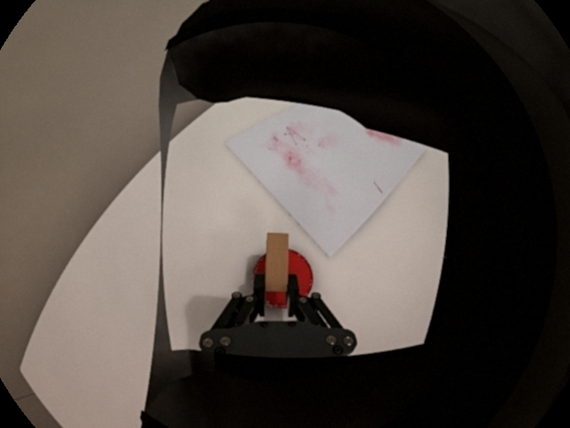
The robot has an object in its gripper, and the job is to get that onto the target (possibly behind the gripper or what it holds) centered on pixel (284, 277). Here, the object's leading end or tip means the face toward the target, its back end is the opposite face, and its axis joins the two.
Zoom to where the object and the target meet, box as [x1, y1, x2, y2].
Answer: [220, 200, 400, 380]
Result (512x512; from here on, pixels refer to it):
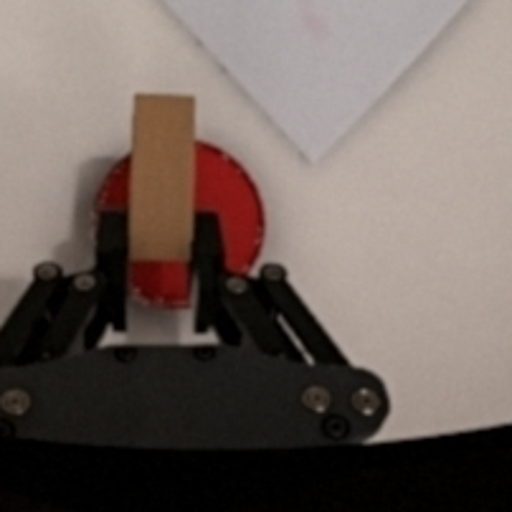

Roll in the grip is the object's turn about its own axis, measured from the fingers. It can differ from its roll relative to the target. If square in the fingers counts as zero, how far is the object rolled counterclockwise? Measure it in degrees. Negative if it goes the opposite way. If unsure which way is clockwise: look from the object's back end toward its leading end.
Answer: -1

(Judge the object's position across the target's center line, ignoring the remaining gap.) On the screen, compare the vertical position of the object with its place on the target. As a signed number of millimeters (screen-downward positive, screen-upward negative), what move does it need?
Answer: +8.0 mm

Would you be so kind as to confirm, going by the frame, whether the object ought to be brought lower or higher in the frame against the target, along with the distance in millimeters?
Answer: Lower, 8.0 mm
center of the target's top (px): [182, 221]
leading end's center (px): [157, 185]
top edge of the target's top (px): [182, 137]
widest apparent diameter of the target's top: 173 px
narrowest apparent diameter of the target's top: 168 px
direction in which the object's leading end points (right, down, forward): [-0.09, 0.30, 0.95]

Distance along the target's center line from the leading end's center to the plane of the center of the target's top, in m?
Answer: Hard to tell when looking along the axis: probably 0.0240 to 0.0490 m. A look from the side would settle it.
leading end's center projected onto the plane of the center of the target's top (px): [143, 199]
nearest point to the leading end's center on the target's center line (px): [203, 211]
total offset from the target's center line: 0.0163 m
